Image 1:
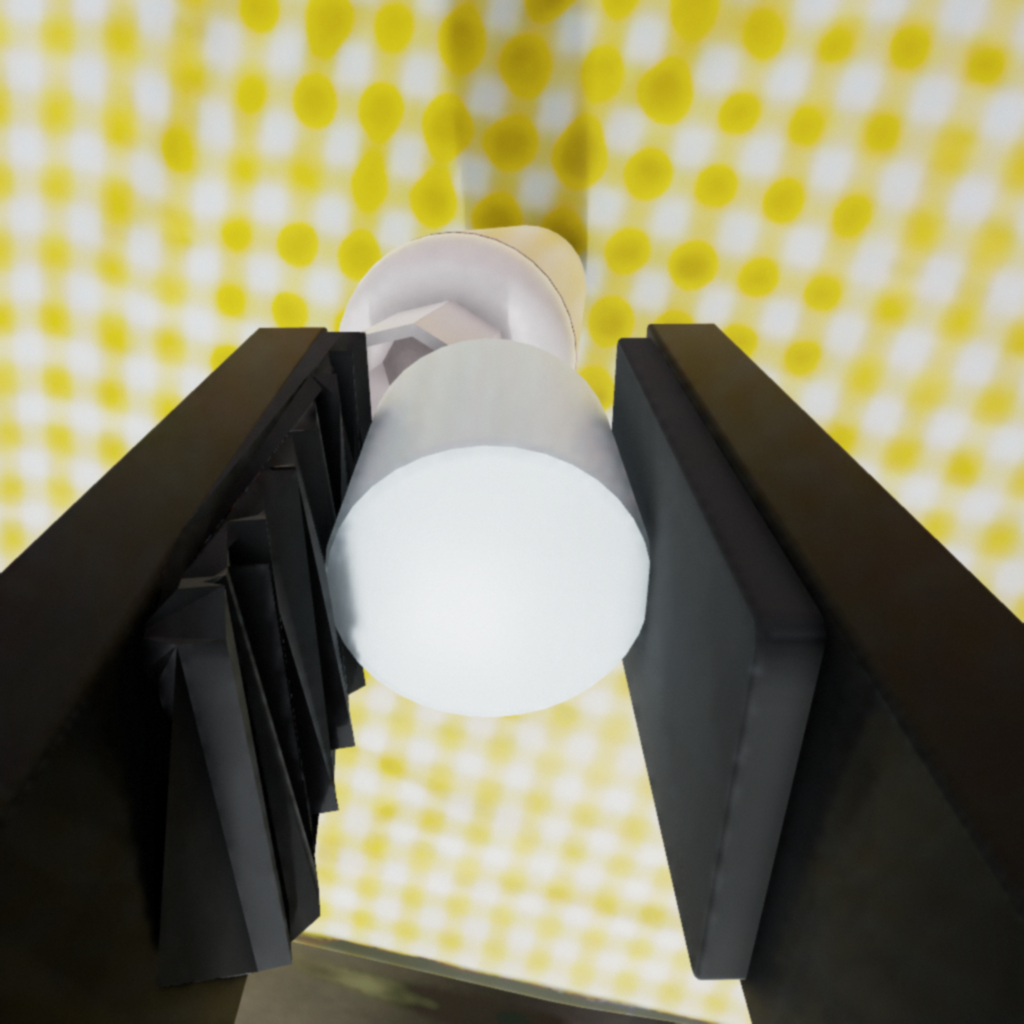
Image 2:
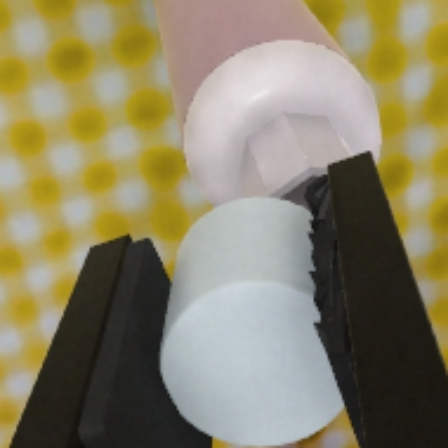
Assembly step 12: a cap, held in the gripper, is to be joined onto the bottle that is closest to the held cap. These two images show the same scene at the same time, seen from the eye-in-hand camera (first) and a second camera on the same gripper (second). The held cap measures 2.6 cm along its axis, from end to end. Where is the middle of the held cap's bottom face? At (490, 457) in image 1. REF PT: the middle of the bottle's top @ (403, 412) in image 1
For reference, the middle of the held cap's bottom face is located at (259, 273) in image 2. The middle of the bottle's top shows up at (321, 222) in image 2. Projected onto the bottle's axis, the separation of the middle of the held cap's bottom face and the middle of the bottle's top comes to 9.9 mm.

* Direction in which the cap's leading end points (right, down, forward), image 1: [-0.02, -0.48, 0.88]

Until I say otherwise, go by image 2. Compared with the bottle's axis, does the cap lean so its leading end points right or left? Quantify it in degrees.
8° right

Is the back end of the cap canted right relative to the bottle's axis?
No

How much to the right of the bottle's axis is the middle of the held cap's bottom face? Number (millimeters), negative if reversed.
-11.8

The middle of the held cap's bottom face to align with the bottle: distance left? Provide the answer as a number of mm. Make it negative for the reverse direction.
-11.8
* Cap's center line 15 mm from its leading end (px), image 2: (259, 325)
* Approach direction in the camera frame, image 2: [-0.13, -0.51, 0.85]
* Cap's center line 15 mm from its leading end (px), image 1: (490, 526)
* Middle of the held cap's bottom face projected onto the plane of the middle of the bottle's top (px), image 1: (502, 431)
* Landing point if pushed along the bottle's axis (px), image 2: (249, 241)
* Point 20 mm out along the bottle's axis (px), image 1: (352, 465)

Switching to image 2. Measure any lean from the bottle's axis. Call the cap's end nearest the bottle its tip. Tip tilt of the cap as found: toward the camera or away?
As found, the tip is tilted 7° away from the camera.

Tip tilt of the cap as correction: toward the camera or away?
As correction, the tip should be tilted 7° toward the camera.
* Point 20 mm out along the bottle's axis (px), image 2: (352, 290)

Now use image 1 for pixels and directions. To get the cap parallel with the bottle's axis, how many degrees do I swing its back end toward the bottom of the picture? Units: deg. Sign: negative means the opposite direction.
-7

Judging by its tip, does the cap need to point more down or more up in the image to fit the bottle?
down

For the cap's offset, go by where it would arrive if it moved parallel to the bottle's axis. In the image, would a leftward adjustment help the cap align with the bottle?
Yes

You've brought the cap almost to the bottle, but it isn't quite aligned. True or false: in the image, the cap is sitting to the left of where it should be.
False
